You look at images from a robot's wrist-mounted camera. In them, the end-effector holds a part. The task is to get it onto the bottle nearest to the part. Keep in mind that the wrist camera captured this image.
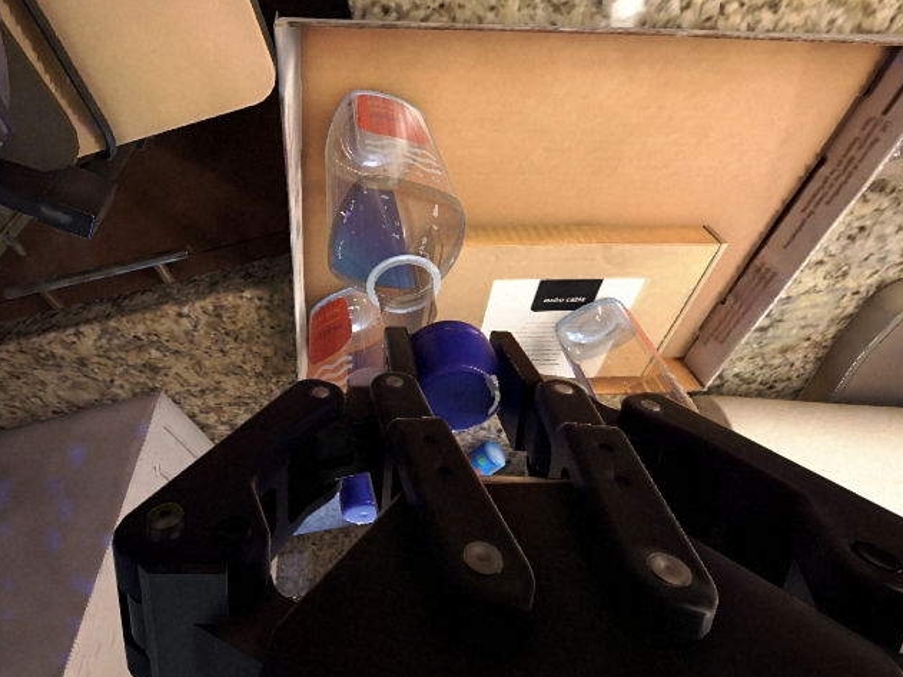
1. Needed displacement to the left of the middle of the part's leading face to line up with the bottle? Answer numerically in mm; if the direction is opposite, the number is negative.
+9.8

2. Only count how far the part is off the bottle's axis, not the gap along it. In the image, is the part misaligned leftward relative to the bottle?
No
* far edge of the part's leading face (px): (452, 385)
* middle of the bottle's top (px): (409, 315)

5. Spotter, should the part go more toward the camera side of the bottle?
No
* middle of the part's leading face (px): (445, 354)

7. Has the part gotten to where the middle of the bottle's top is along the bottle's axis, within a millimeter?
no
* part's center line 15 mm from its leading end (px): (453, 386)
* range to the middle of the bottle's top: 20.7 cm
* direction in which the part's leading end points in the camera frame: [0.00, -0.52, 0.85]

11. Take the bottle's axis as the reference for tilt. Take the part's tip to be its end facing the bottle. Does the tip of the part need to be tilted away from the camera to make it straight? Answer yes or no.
no

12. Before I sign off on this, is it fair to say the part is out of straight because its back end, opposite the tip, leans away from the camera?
No
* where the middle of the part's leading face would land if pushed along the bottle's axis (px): (427, 282)
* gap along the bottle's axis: 36.9 mm
